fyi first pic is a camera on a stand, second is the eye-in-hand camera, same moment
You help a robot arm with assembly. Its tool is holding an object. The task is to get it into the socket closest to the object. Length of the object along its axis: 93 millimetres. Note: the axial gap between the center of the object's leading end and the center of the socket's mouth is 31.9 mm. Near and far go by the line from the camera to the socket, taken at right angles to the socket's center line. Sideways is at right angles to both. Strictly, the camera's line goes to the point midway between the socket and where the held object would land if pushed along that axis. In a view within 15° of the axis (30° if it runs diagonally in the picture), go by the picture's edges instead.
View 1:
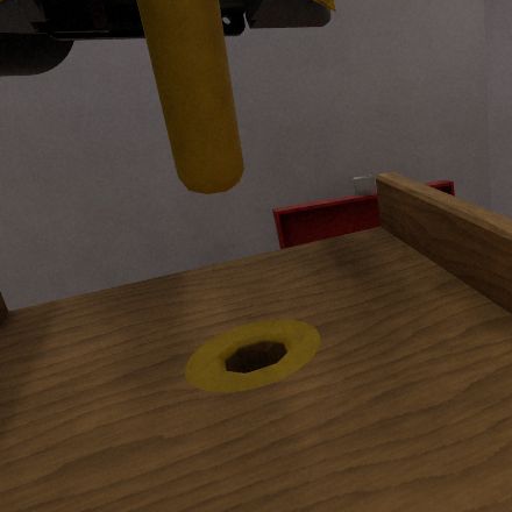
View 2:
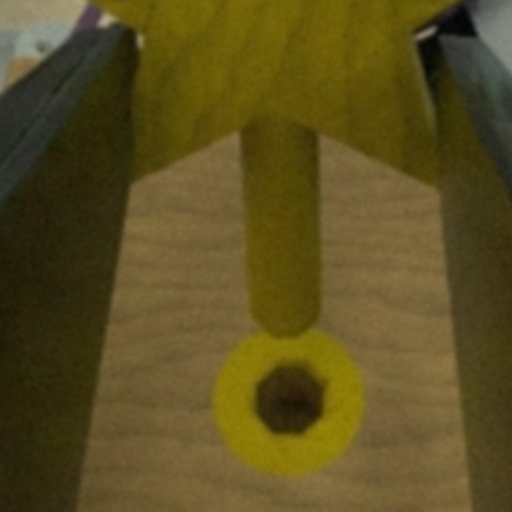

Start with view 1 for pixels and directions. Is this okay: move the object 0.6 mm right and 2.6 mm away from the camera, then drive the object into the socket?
Not yet. That move goes the wrong way. Tilt the object's back end 15° away from the camera, pivoting on its lower end. Shift the object 0.6 mm right and 2.6 mm towards the camera. Then slide it straight in.
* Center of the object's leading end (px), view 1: [213, 184]
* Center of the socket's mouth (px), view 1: [255, 351]
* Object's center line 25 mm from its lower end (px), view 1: [183, 27]
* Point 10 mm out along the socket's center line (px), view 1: [244, 304]
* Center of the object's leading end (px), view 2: [286, 317]
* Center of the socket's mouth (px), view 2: [288, 397]
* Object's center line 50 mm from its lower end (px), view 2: [275, 23]
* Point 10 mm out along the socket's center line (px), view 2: [287, 369]
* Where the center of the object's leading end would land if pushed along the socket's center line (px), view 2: [291, 414]
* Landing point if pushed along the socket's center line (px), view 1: [250, 346]
